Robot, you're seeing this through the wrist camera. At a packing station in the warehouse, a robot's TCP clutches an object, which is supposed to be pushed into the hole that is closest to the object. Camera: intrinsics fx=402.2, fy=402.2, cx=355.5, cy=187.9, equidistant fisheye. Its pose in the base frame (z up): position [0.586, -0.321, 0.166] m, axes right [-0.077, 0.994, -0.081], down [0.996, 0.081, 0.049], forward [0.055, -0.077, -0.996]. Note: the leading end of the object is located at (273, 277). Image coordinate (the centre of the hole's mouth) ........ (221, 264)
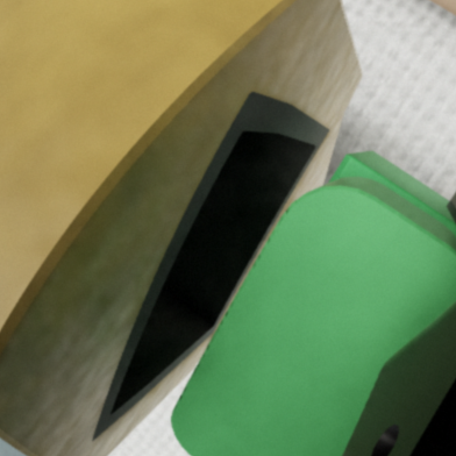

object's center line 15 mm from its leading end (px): (333, 317)
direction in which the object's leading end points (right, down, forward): [-0.84, -0.55, 0.06]
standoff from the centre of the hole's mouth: 12 mm
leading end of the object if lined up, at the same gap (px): (264, 294)
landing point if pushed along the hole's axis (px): (228, 247)
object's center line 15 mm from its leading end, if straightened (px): (334, 315)
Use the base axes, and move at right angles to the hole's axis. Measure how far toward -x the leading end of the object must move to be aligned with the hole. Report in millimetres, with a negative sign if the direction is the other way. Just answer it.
-5
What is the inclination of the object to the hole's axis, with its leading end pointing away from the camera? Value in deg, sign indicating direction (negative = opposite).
1
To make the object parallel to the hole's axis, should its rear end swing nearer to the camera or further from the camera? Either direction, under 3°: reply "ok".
ok
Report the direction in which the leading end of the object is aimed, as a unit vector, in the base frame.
[-0.48, -0.88, -0.02]
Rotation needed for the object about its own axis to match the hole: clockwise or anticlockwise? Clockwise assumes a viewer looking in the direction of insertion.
clockwise
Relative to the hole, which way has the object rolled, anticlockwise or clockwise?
anticlockwise
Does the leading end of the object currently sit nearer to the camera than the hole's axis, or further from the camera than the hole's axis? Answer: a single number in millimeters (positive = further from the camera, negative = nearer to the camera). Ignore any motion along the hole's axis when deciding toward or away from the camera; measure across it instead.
-4
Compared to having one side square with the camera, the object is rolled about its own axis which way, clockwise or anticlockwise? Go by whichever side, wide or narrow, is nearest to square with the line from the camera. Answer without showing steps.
anticlockwise
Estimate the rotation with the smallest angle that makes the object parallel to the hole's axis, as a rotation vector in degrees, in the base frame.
[-1, 1, 1]
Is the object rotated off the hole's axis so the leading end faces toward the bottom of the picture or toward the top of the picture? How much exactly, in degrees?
up, 2°
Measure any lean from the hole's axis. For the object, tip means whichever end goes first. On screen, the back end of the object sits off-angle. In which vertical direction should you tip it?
Up
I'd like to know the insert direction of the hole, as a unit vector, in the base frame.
[-0.46, -0.89, 0.00]
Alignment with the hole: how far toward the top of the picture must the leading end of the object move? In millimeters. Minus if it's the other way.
-4
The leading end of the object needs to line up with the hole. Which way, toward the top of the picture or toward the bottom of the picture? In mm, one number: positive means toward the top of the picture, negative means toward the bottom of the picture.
-4
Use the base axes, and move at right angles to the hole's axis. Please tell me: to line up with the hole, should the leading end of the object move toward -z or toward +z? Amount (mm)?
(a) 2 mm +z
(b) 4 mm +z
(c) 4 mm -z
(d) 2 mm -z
d
